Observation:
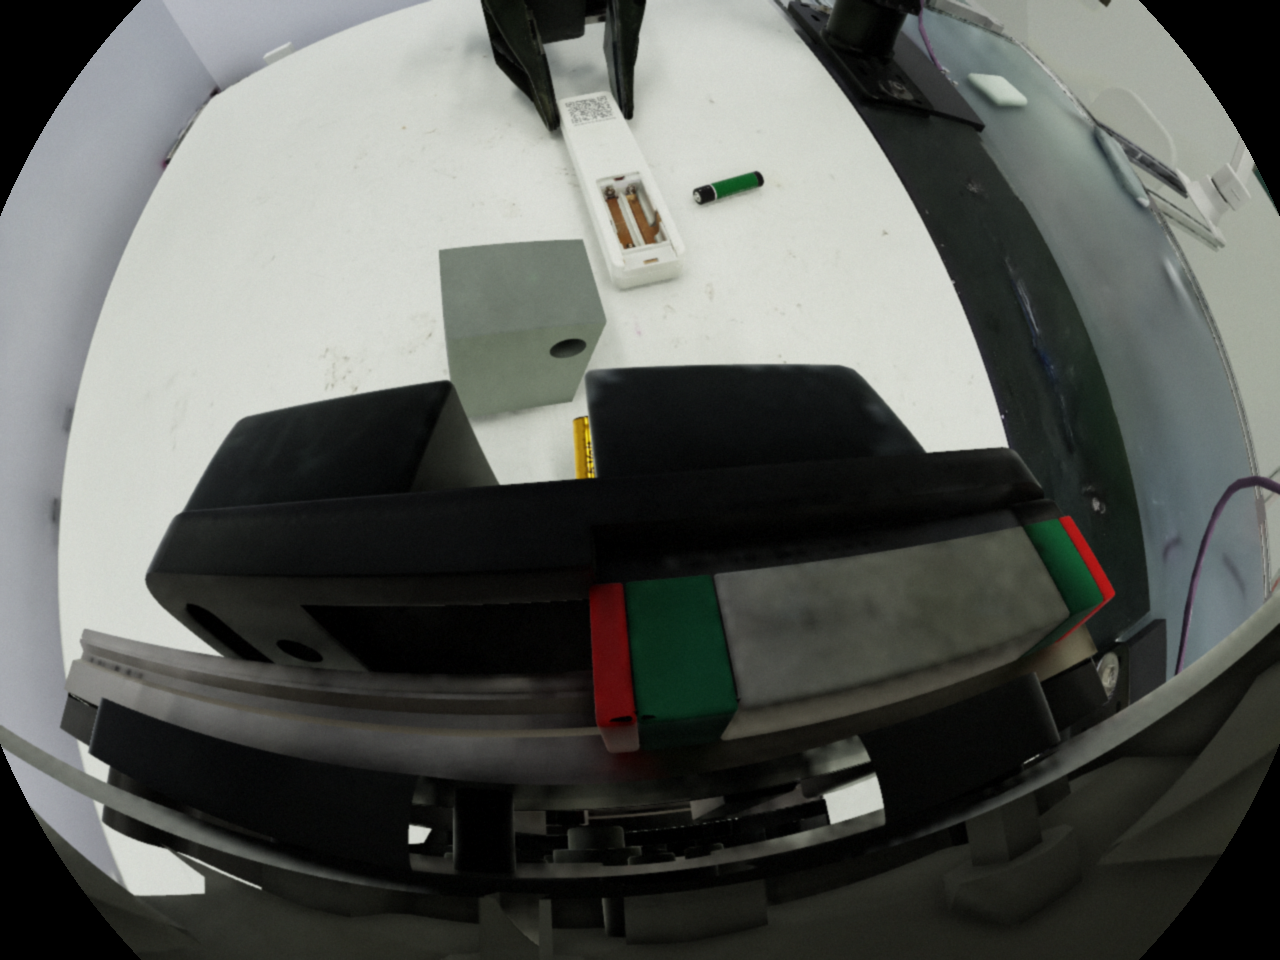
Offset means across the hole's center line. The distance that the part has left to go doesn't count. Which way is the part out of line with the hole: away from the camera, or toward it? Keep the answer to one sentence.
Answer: It is out of line away from the camera.

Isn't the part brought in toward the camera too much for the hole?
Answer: No

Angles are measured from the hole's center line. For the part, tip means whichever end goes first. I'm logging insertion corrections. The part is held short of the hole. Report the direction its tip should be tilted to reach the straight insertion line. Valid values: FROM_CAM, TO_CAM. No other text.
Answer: FROM_CAM

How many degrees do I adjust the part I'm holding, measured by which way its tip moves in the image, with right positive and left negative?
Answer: -10.9°

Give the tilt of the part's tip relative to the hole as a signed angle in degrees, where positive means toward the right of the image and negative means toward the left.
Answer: +10.9°
